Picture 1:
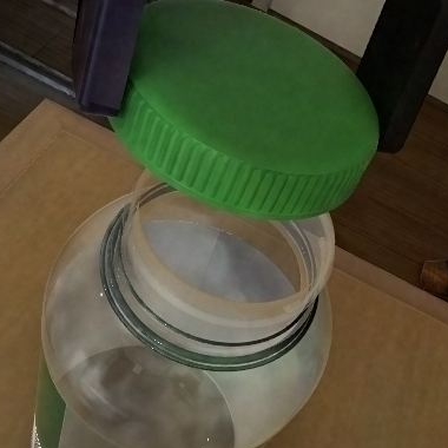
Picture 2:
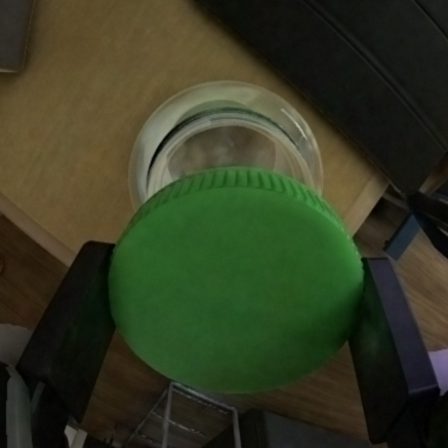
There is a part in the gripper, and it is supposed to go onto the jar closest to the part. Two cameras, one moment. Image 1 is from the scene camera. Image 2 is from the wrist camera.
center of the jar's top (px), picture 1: [239, 216]
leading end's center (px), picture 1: [240, 120]
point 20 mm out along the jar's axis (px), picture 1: [266, 158]
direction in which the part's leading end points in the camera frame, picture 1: [-0.39, 0.62, 0.68]
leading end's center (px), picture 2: [235, 284]
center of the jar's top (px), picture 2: [232, 207]
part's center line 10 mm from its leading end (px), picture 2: [235, 308]
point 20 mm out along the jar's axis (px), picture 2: [236, 231]
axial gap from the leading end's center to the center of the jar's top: 14.6 mm
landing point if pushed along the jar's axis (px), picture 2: [232, 261]
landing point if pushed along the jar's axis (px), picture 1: [223, 163]
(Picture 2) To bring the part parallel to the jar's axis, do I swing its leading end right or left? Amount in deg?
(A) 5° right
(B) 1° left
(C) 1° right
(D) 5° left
D
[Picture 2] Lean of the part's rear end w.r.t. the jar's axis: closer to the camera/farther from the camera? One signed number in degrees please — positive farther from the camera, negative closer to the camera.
5
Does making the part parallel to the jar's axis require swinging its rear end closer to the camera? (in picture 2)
yes
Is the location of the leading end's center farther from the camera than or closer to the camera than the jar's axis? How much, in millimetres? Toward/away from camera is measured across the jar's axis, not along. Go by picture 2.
farther, 15.8 mm
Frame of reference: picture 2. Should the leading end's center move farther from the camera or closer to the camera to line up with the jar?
closer
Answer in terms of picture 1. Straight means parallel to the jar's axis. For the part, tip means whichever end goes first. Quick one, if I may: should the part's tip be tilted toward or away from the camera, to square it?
Away
